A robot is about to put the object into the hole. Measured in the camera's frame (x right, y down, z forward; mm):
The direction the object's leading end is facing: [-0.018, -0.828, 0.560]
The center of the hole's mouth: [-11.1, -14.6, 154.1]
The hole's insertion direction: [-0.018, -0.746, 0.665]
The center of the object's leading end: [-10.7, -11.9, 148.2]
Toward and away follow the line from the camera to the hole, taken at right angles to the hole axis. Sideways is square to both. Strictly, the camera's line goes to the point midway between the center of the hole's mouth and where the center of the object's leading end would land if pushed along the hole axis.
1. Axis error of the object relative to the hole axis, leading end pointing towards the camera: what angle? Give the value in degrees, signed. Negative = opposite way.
7.6
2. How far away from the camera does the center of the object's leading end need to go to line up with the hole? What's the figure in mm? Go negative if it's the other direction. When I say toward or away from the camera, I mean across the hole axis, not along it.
2.6
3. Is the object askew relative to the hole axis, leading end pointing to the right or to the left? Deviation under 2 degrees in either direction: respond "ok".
ok
